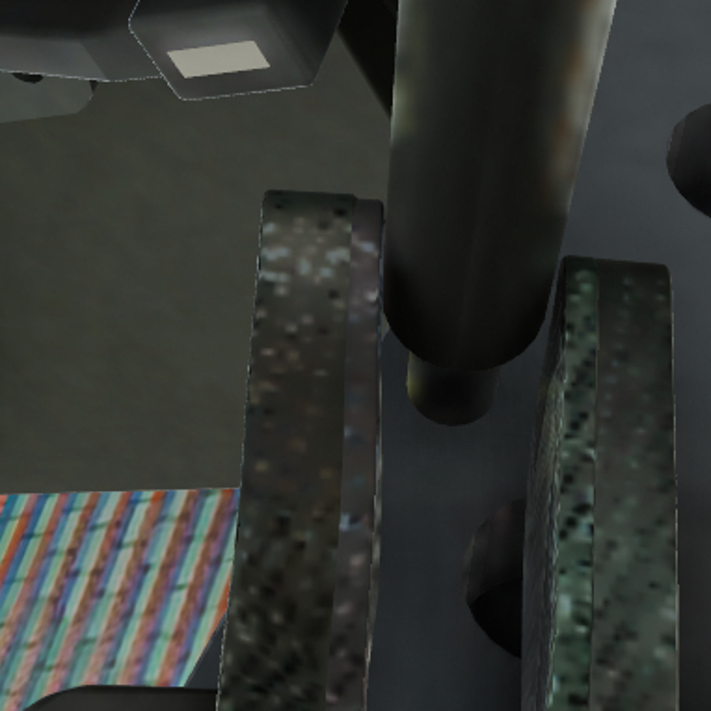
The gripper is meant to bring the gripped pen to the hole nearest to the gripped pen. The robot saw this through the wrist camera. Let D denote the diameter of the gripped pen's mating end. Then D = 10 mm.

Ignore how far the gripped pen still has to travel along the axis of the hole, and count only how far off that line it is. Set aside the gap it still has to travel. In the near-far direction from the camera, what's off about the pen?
It's too far from the camera.
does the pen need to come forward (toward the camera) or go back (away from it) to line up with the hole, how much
forward, 5.4 mm
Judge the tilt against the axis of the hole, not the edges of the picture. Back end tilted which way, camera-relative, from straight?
Toward the camera.
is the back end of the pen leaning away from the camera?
no
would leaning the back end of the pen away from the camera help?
yes
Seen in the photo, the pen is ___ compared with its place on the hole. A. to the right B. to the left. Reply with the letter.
B
